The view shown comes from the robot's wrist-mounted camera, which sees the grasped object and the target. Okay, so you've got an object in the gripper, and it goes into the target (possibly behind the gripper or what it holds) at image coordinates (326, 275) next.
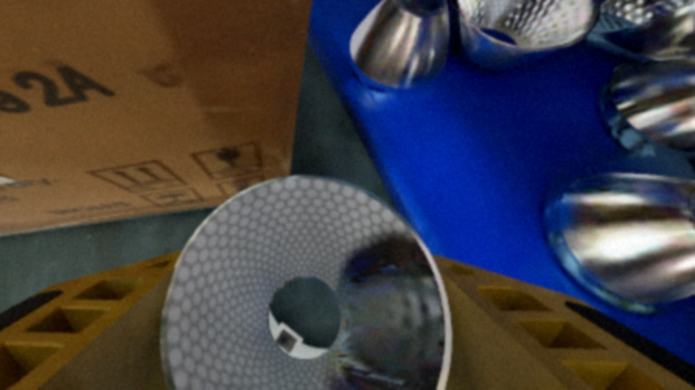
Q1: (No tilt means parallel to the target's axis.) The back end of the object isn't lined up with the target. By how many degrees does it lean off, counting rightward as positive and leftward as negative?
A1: -3°

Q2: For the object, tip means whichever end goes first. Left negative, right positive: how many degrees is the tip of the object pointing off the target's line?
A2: 3°

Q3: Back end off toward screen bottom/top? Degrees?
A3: Toward screen top, 13°

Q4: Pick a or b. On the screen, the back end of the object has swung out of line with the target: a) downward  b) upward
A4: b

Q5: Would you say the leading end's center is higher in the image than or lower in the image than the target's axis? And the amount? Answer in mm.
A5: Lower, 15.2 mm

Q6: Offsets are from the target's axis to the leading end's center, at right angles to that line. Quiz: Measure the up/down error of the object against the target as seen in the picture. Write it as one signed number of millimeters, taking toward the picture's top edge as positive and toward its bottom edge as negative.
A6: -15.2 mm
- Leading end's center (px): (304, 315)
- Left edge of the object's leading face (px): (263, 315)
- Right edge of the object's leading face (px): (346, 314)
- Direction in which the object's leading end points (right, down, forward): [0.00, 0.58, 0.82]

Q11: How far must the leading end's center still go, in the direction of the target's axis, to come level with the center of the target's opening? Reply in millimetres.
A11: Hard to tell when looking along the axis: probably 27 to 45 mm. A look from the side would help.
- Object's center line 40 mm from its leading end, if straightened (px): (313, 332)
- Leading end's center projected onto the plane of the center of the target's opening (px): (300, 306)
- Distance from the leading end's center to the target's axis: 20.8 mm
